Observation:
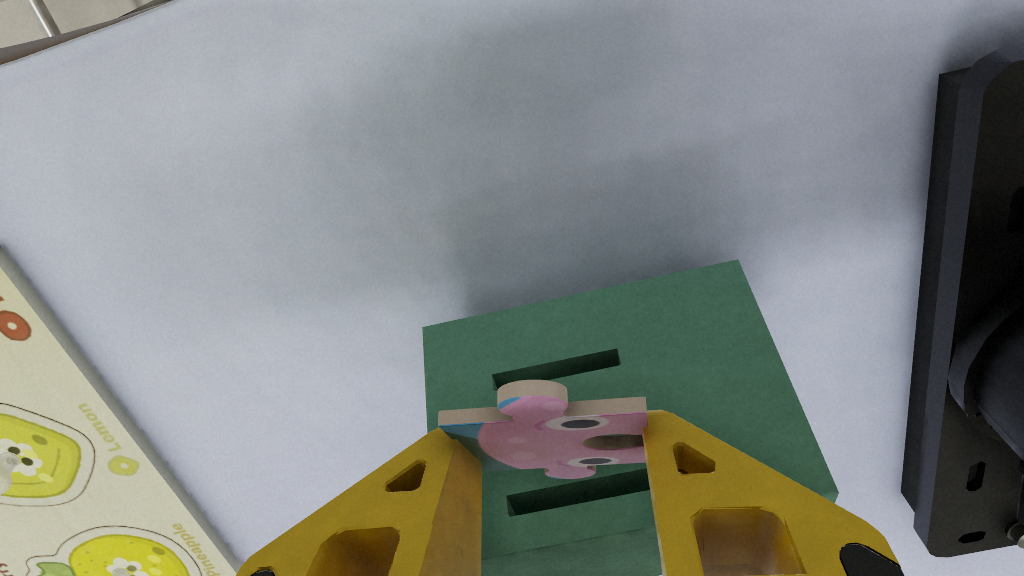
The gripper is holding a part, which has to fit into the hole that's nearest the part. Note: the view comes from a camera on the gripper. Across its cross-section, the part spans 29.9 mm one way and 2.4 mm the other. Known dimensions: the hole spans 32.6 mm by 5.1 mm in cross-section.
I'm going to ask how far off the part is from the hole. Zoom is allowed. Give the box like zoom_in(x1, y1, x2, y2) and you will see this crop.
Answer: zoom_in(310, 76, 810, 576)
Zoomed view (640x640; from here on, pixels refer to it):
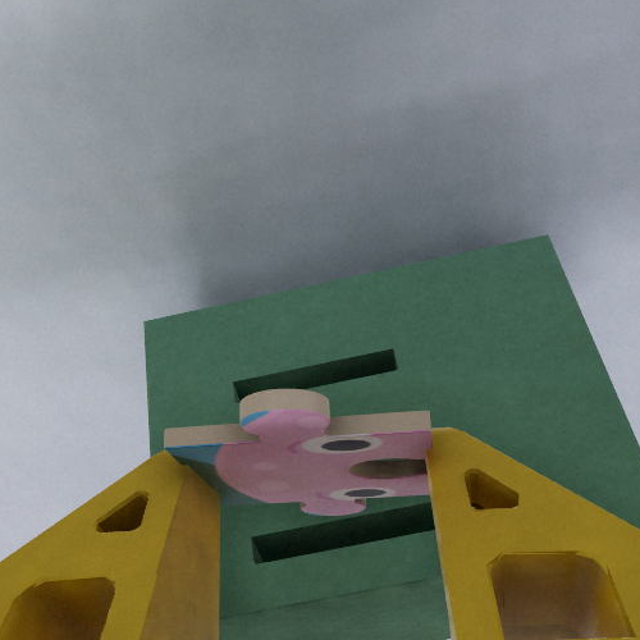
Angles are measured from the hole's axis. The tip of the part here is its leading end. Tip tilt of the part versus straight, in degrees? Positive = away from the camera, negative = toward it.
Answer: +11°
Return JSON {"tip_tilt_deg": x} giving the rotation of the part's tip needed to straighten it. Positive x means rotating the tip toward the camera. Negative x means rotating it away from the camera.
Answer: {"tip_tilt_deg": 11}
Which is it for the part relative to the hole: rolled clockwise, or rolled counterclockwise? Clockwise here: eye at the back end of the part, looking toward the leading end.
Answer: clockwise
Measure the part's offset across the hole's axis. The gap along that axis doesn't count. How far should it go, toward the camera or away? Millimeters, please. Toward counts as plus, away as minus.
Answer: -6.5 mm
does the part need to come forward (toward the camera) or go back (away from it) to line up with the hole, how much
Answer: back, 6.5 mm
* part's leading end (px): [336, 507]
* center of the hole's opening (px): [343, 533]
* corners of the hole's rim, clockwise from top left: [251, 537], [432, 501], [439, 528], [254, 564]
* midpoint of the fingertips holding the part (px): [313, 455]
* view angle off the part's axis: 14 degrees
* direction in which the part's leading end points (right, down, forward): [0.19, 0.44, 0.88]
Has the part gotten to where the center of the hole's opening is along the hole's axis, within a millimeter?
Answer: no
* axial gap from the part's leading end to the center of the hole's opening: 24.6 mm
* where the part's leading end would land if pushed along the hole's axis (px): [354, 568]
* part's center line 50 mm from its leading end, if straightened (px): [278, 314]
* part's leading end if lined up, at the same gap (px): [324, 469]
